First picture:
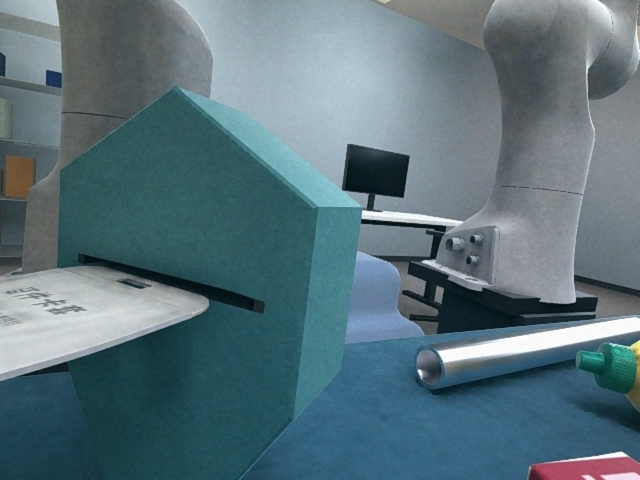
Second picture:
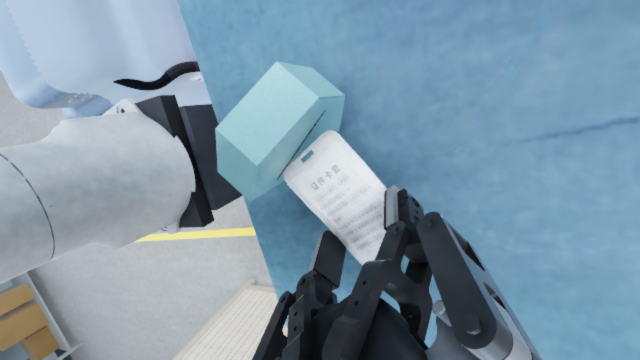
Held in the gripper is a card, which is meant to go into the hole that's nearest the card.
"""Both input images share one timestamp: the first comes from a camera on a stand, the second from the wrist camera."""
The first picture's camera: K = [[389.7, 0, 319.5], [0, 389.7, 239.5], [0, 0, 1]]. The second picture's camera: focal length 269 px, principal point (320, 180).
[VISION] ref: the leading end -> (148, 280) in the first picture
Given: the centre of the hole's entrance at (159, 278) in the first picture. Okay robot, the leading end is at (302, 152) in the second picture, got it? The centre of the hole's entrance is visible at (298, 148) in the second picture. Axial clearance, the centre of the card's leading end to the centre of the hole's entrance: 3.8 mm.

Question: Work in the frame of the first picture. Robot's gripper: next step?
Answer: Swing the card's rear end 11° nearer to the camera, pivoting on its leading end. Roll it 4° clockwise, as seen from its rear end. Then push it straight in.
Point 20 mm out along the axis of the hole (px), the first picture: (87, 294)
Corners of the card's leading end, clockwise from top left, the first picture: (99, 265), (212, 297), (212, 301), (99, 268)
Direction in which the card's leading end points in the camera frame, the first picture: [0.56, -0.13, 0.82]
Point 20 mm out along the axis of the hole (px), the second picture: (320, 167)
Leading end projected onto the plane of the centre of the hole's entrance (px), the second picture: (298, 148)
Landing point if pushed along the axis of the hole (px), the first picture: (160, 278)
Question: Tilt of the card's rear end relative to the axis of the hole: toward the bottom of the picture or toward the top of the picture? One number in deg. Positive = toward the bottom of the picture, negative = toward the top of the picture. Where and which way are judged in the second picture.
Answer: +6
